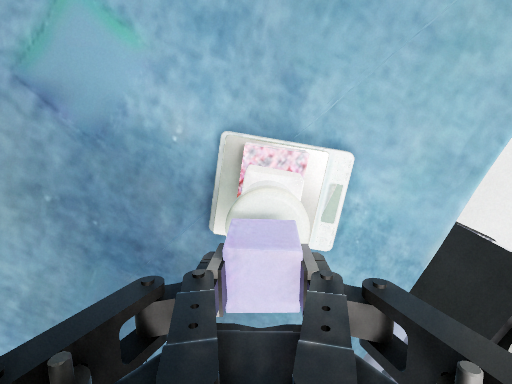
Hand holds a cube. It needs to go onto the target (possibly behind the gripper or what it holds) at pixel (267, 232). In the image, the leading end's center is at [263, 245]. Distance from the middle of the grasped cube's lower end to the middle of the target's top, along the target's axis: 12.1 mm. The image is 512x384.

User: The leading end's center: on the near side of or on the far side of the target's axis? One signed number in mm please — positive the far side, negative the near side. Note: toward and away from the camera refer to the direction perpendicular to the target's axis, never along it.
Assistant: 3.3
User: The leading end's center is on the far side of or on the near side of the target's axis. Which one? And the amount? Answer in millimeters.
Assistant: Far side, 3.3 mm
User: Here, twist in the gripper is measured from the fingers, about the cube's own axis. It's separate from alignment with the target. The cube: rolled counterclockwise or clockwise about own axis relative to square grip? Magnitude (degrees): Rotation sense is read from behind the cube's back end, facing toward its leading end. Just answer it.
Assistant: Counterclockwise, 0.6 degrees
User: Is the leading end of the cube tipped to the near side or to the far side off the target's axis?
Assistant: Near side
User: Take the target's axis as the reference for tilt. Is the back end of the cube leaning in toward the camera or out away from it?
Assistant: away
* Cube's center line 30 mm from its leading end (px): [263, 276]
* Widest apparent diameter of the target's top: 78 px
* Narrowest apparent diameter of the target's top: 72 px
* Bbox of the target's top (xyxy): [228, 195, 306, 267]
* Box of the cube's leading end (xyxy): [230, 217, 296, 270]
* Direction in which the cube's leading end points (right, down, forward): [0.04, -0.34, 0.94]
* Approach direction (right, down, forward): [0.04, -0.23, 0.97]
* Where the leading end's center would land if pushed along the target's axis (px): [264, 237]
